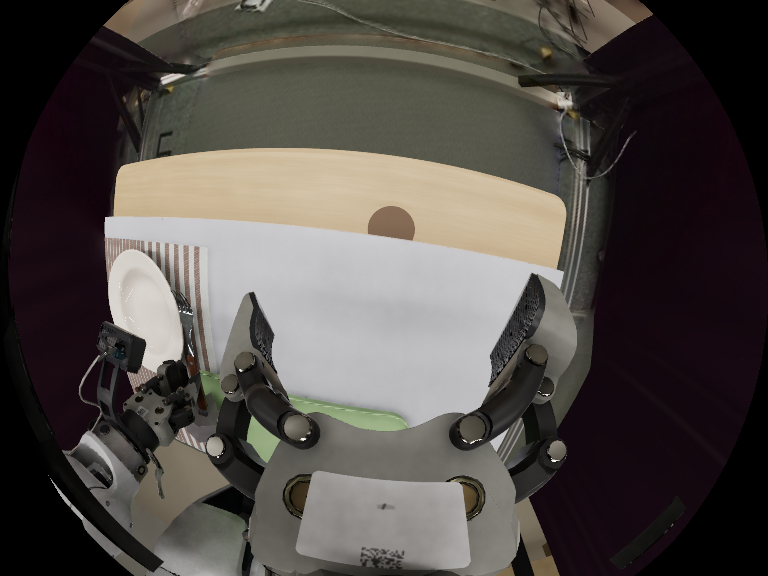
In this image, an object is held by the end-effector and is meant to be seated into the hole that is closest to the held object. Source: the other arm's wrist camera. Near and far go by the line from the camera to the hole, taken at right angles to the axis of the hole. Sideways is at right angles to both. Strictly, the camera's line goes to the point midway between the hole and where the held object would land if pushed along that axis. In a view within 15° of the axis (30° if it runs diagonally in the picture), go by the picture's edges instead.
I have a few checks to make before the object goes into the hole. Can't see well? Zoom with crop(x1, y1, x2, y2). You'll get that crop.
crop(140, 340, 240, 440)
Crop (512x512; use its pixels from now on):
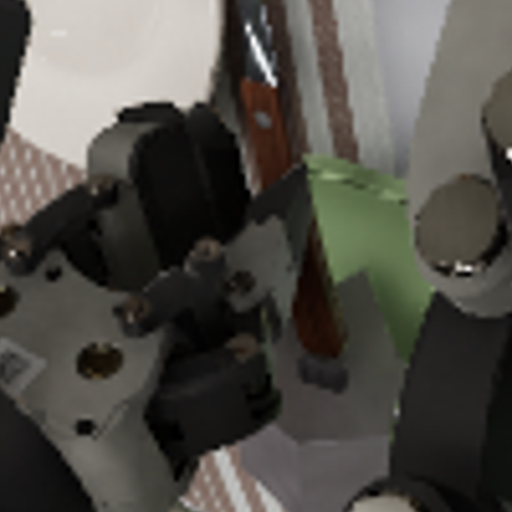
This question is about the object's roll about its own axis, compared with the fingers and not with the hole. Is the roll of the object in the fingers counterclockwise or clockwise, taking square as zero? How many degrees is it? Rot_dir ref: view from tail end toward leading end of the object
Can't tell exactly from this view: somewhere between 6° clockwise and 26° counterclockwise. A closer look or another angle would help.
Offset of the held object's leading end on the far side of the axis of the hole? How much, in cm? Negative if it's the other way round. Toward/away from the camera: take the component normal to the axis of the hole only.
0.7
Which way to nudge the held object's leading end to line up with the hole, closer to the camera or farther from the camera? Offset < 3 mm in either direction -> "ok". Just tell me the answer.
Closer
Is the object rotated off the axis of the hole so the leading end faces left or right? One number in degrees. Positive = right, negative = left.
11
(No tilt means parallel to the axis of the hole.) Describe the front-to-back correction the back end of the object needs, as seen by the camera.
Leaning toward the camera
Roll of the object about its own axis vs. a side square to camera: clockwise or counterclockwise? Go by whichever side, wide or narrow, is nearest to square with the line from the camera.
Clockwise
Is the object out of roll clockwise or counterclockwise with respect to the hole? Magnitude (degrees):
Unclear from this view: probably between 32° clockwise and 0°. I'd look again from closer, or from another side.
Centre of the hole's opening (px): [322, 375]
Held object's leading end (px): [326, 349]
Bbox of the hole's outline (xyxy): [293, 357, 350, 392]
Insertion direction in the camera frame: [-0.37, 0.90, 0.24]
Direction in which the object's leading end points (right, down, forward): [-0.14, 0.96, 0.24]
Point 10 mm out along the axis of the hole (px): [321, 354]
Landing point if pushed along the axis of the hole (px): [326, 357]
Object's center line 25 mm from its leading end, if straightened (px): [325, 295]
